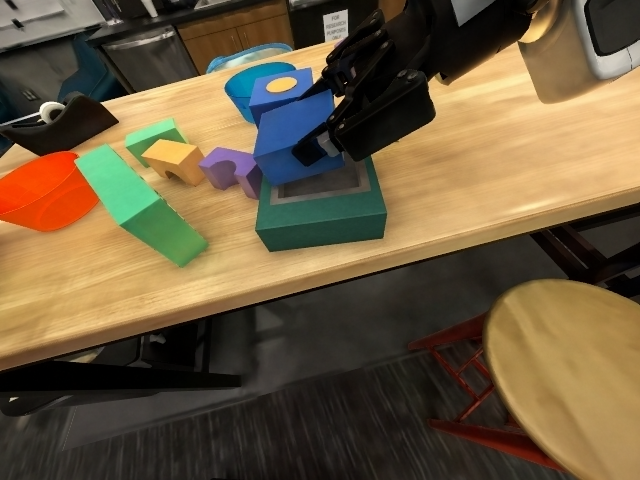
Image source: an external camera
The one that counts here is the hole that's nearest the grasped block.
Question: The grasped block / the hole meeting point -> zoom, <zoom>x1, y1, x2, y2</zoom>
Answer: <zoom>220, 80, 390, 250</zoom>
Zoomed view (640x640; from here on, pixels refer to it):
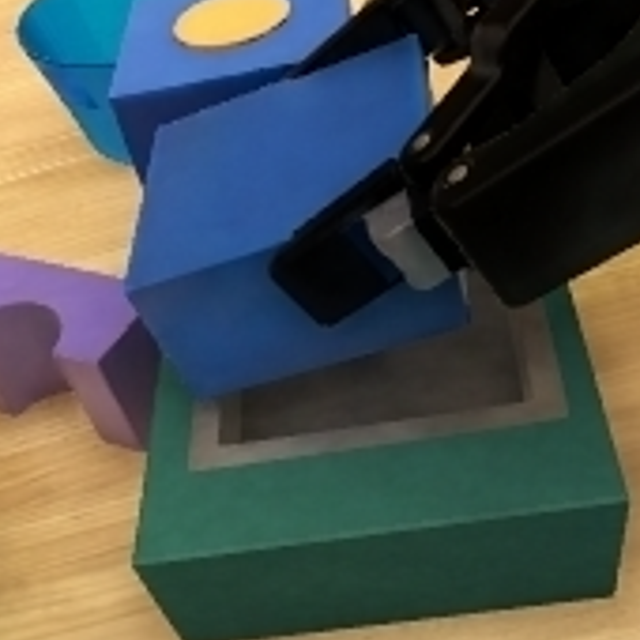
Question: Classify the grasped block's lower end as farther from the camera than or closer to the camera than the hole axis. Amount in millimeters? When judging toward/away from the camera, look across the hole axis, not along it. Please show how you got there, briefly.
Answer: Leading end at (328, 277), hole at (366, 322)
Gap along the axis ≈ 6.6 mm
Pushed straight in, it lands at (332, 297)
Its miss has a component of 31.4 px farther from the camera
Scale that way ≈ 2.23 px/mm
Offset = 31.4 / 2.23 = 14.1 mm
Final answer: 14.1 mm farther
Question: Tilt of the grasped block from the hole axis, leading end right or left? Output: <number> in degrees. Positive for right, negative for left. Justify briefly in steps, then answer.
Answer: Leading end at (328, 277)
30 mm back along its center line: (286, 180)
If it were straight, that would be at (305, 175)
The difference has a component of 19.5 px left
At about 3.94 px/mm, that's 19.5 / 3.94 = 4.9 mm
Its top leans asin(4.9 / 30) = 9° that way, so its leading end points right
Final answer: +9
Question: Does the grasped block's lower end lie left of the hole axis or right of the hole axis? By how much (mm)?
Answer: 7.9 mm left
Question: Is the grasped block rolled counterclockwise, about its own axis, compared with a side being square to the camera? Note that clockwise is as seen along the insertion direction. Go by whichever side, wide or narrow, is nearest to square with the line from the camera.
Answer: no
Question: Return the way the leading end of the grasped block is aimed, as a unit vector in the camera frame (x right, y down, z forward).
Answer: [0.31, 0.51, 0.80]
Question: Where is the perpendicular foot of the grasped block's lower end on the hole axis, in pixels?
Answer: (362, 302)
